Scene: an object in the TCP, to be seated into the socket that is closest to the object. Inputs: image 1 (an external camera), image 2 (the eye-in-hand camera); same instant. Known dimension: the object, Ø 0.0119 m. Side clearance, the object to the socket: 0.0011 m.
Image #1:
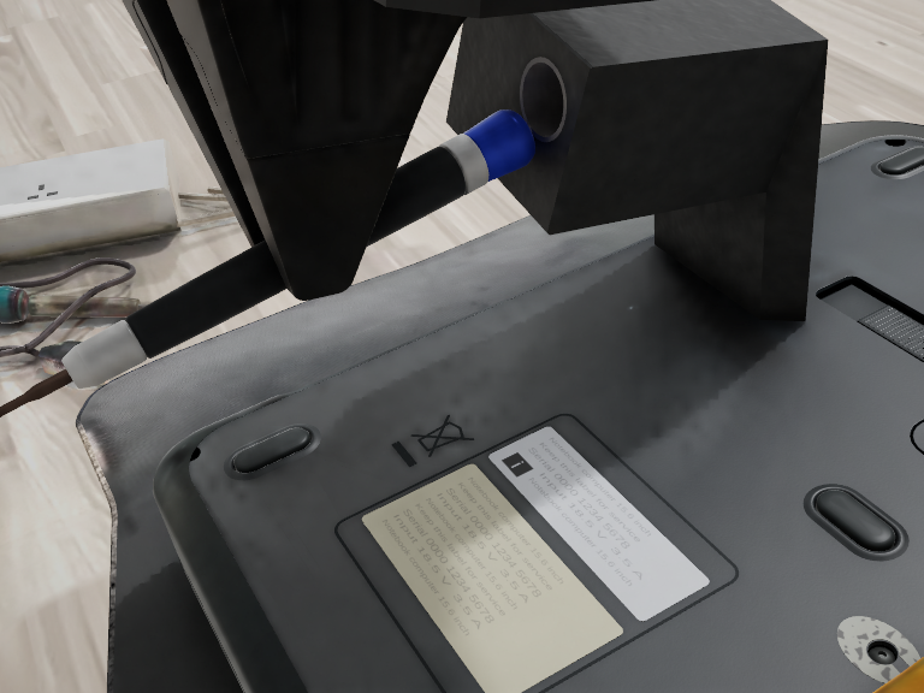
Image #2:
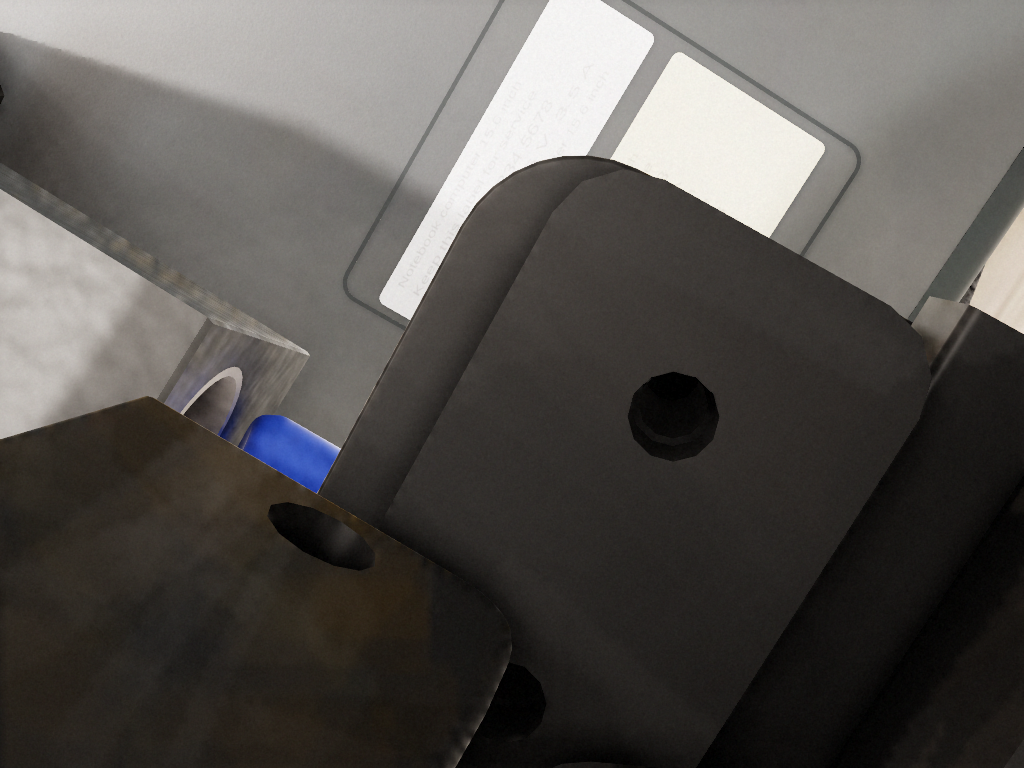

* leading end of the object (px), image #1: (521, 133)
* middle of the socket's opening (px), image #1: (542, 100)
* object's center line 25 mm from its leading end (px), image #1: (414, 190)
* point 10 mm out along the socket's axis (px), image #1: (498, 105)
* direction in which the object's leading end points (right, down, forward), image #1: [0.83, -0.49, 0.28]
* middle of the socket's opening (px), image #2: (190, 441)
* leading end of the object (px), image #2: (234, 460)
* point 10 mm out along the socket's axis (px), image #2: (281, 498)
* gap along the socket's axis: 2.7 mm
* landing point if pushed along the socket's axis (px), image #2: (211, 445)
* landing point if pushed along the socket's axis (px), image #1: (533, 131)
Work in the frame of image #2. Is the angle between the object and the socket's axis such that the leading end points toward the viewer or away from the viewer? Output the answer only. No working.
toward
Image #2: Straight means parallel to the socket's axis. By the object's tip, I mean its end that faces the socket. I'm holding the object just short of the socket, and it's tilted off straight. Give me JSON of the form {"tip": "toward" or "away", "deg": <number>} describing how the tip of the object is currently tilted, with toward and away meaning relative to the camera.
{"tip": "toward", "deg": 17.3}
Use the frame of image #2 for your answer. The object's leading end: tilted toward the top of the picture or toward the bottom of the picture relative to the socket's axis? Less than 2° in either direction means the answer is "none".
down
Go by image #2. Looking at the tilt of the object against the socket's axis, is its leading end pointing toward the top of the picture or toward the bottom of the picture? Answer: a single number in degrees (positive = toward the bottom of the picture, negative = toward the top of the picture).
8.0
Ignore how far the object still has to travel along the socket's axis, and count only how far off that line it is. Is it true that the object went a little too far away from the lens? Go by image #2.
Yes
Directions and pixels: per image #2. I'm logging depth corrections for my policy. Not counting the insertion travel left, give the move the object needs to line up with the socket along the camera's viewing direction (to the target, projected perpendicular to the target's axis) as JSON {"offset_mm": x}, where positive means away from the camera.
{"offset_mm": -7.3}
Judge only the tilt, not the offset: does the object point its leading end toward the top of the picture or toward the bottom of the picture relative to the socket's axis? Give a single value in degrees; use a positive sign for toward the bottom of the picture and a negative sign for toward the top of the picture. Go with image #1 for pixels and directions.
-18.0
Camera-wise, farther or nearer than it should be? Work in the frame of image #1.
Farther
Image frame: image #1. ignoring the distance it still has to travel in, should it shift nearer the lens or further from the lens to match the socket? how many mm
nearer the lens, 4.6 mm
